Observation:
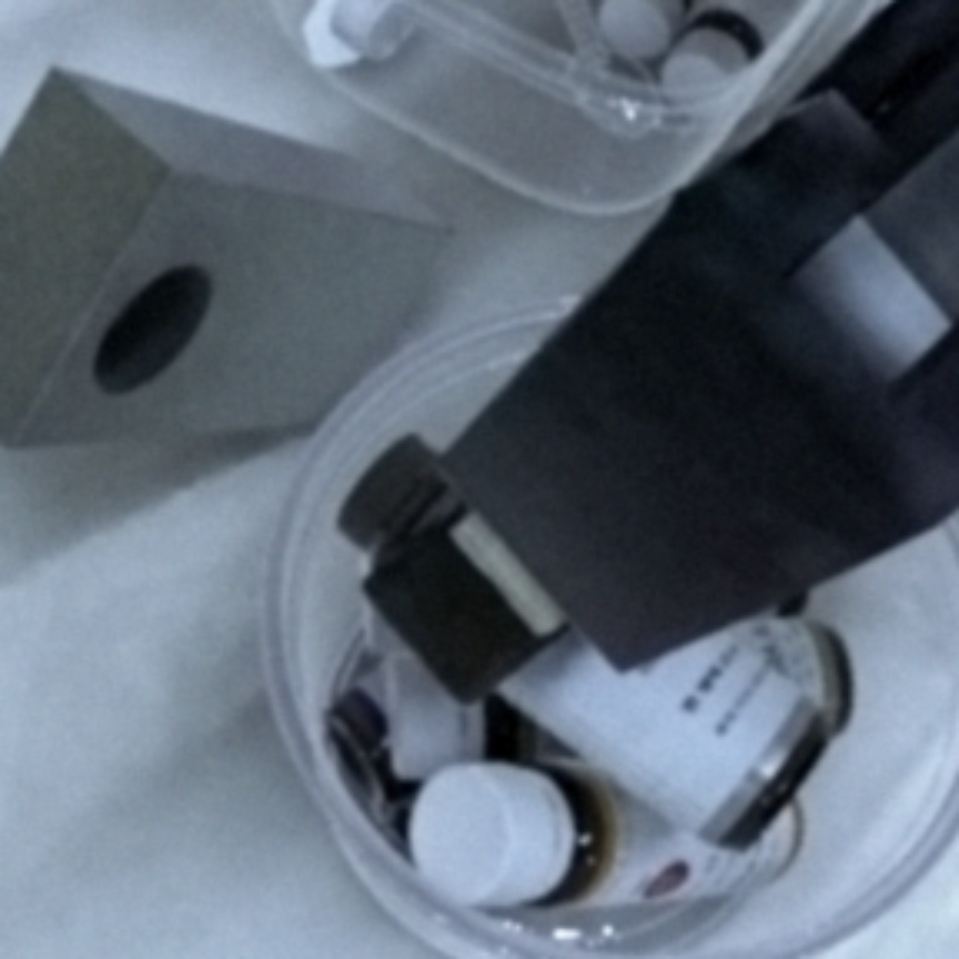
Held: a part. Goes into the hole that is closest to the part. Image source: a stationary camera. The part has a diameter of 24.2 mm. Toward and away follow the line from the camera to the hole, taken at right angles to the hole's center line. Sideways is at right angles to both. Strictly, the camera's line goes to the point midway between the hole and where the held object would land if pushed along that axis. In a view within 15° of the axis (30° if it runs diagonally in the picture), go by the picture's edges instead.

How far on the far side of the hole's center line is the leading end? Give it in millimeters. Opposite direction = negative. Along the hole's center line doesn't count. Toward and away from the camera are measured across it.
-5.4
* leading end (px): (379, 483)
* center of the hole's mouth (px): (154, 330)
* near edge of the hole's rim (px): (124, 305)
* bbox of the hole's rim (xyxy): [93, 264, 212, 394]
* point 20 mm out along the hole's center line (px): (243, 410)
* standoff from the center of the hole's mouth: 44.8 mm
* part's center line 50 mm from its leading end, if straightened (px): (666, 706)
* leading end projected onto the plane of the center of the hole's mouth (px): (161, 297)
